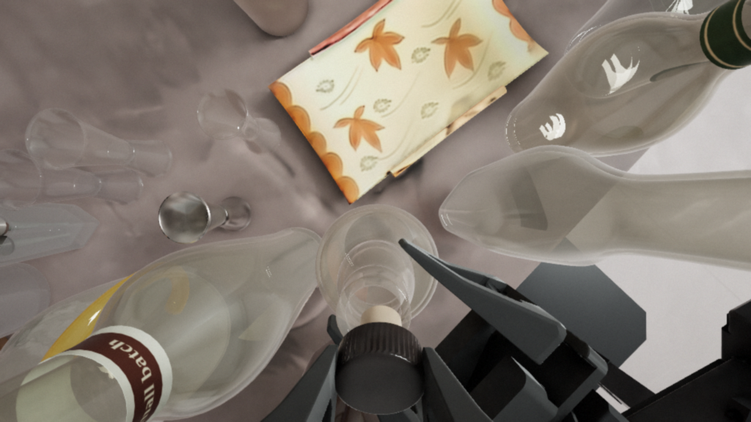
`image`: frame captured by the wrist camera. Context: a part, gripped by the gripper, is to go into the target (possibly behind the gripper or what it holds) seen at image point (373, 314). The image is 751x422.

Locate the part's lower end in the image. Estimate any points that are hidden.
(380, 319)
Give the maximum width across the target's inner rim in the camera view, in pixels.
58
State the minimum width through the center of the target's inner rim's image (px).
57
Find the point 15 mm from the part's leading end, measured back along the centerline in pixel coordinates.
(380, 352)
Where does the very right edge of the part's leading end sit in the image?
(401, 320)
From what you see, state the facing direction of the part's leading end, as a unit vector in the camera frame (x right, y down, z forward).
[0.03, -0.42, 0.91]
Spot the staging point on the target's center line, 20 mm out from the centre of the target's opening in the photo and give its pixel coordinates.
(371, 336)
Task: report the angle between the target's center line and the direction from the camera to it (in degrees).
20
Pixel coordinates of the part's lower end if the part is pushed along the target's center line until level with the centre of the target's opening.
(380, 314)
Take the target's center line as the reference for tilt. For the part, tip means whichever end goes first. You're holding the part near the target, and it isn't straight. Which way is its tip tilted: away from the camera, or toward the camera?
toward
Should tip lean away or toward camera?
away
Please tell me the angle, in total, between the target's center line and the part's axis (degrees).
24
